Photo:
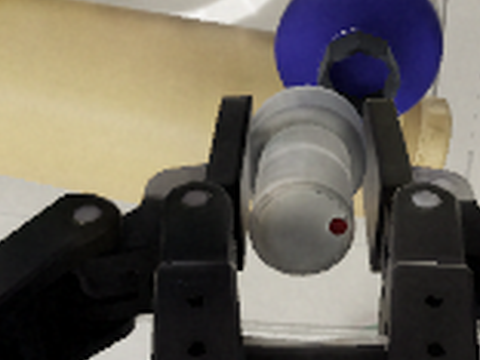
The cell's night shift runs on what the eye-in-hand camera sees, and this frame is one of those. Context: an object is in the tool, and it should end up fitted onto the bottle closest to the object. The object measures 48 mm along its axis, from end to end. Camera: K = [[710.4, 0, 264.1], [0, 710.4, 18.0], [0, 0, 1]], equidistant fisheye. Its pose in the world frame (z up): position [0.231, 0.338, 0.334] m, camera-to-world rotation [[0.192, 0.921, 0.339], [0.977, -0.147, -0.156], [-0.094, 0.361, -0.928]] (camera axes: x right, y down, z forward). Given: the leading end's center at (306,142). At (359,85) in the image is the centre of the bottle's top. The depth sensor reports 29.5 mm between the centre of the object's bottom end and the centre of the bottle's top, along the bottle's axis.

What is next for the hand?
Tilt the object's tail end 4 deg to the left and 12 deg away from the viewer, pivoting on its leading end. Shift the object 13.3 mm to the right. Then guide it straight on.
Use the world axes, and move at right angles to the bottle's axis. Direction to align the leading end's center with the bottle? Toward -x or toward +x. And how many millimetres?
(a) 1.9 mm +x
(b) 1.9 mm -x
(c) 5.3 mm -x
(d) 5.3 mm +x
a
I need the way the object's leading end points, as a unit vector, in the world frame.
[0.20, -0.10, -0.98]
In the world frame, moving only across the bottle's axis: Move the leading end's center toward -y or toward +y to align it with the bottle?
+y
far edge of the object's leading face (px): (306,196)
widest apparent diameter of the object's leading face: 118 px
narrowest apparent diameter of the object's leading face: 110 px
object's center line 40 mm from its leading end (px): (310,212)
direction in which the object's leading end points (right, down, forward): [0.04, -0.16, 0.99]
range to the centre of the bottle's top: 19.4 cm
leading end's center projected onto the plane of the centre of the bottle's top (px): (310,86)
